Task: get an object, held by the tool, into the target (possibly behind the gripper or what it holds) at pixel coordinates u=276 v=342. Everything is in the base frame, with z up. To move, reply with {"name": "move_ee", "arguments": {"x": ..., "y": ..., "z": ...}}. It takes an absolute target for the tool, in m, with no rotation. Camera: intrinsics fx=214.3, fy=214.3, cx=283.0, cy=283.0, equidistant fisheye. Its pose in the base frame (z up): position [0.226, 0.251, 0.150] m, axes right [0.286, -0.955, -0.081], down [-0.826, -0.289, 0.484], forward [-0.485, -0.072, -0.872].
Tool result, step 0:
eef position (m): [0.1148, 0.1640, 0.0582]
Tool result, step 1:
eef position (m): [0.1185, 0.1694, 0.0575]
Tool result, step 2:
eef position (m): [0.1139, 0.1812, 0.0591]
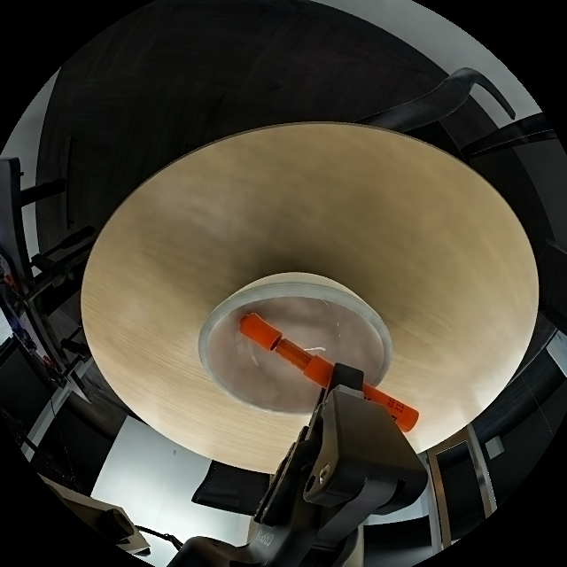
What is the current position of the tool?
[0.1139, 0.1812, 0.0591]

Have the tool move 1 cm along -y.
{"name": "move_ee", "arguments": {"x": 0.1139, "y": 0.1712, "z": 0.0591}}

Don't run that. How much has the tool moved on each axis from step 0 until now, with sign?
[-0.0009, 0.0172, 0.0009]
